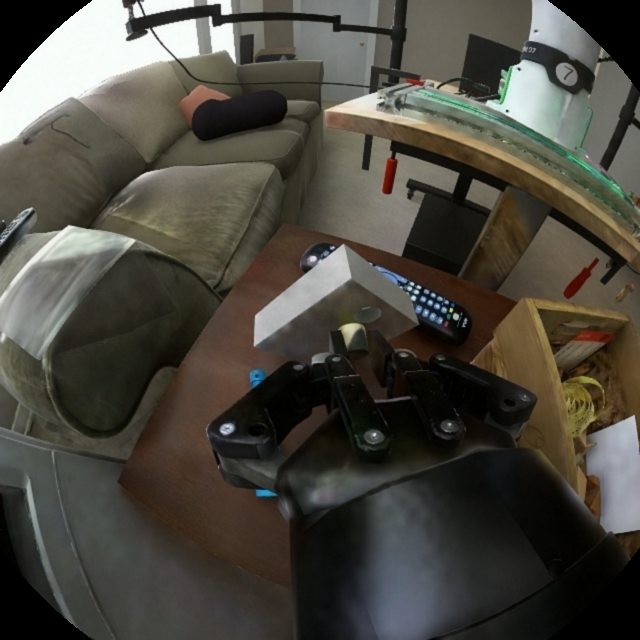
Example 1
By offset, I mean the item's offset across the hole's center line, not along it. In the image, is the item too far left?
Yes

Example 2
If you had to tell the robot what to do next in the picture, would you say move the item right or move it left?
I'd say move it right.

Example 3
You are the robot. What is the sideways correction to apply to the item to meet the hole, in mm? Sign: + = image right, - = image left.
+13 mm

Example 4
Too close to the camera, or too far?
Too far.

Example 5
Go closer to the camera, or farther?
Closer.
